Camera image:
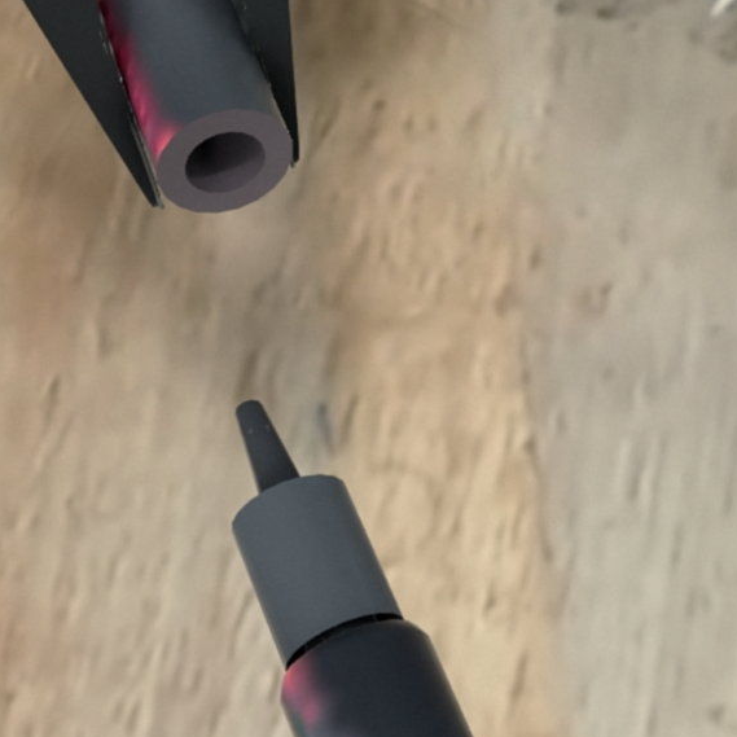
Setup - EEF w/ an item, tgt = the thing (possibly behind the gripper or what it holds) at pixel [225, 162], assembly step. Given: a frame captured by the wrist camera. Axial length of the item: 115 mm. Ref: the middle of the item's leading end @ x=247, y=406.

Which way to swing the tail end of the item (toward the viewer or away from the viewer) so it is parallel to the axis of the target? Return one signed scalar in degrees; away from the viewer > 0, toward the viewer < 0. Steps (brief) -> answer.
If it were straight, the item would be seen about 55° from end-on
It's seen about 59° from end-on
Its tail end leans 59 - 55 = 4° away from the viewer, so its leading end points toward the viewer
=> -4
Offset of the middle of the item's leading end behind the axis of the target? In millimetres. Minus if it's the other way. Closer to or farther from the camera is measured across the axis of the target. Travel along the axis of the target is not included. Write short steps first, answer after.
Leading end at x=247, y=406, target at x=225, y=162
Gap along the axis ≈ 29.7 mm
Pushed straight in, it lands at x=173, y=197
Its miss has a component of 16.3 px away from the viewer
Scale that way ≈ 6.36 px/mm
Offset = 16.3 / 6.36 = 2.6 mm
=> 2.6
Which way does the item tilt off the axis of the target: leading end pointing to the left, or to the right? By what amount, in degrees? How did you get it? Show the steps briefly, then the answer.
Leading end at x=247, y=406
30 mm back along its center line: x=356, y=671
If it were straight, that would be at x=339, y=669
The difference has a component of 14.4 px to the right
At about 11.31 px/mm, that's 14.4 / 11.31 = 1.3 mm
Its tail end leans asin(1.3 / 30) = 2° that way, so its leading end points to the left
=> left, 2°
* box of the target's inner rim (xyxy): [184, 131, 265, 192]
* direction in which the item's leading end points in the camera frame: [-0.39, -0.79, 0.47]
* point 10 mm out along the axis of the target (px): x=250, y=227
